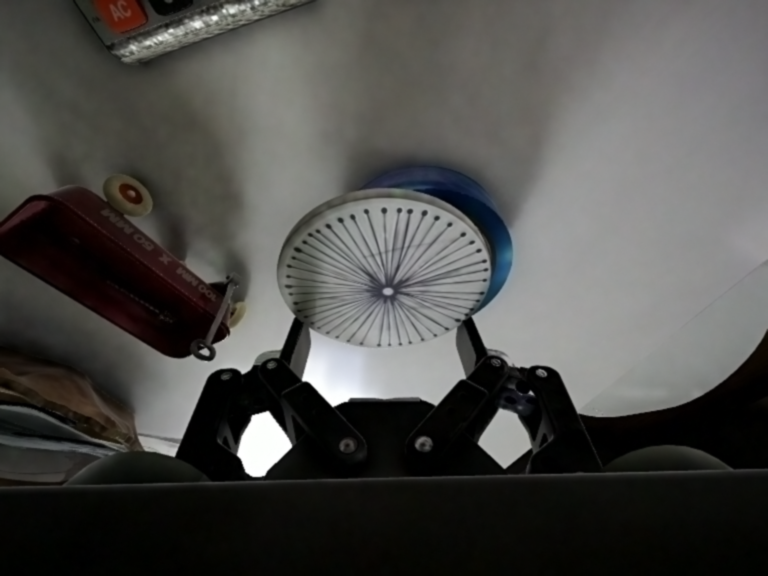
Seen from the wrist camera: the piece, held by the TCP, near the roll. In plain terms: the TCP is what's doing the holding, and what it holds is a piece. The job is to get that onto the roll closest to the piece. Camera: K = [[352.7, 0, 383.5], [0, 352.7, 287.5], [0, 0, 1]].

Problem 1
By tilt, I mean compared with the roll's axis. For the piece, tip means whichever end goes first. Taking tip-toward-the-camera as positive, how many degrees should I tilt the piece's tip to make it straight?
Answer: -4 degrees
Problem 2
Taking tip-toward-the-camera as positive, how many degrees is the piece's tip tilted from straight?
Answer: 4 degrees
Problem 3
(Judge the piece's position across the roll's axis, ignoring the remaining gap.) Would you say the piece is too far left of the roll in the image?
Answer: Yes
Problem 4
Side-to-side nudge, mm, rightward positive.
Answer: 18.9 mm
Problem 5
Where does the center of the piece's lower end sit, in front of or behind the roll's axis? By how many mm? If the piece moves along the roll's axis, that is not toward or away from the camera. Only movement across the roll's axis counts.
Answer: 6.9 mm in front
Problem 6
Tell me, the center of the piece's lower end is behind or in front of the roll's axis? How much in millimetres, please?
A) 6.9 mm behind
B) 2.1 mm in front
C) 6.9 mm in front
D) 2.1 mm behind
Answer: C
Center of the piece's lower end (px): [384, 278]
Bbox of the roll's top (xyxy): [329, 188, 513, 331]
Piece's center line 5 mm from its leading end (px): [384, 285]
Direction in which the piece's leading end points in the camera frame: [-0.02, -0.72, 0.69]
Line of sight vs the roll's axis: 40°
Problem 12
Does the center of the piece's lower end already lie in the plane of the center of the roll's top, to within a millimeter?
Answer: No
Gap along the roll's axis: 10.3 mm
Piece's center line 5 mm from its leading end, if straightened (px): [384, 284]
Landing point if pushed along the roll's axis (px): [383, 265]
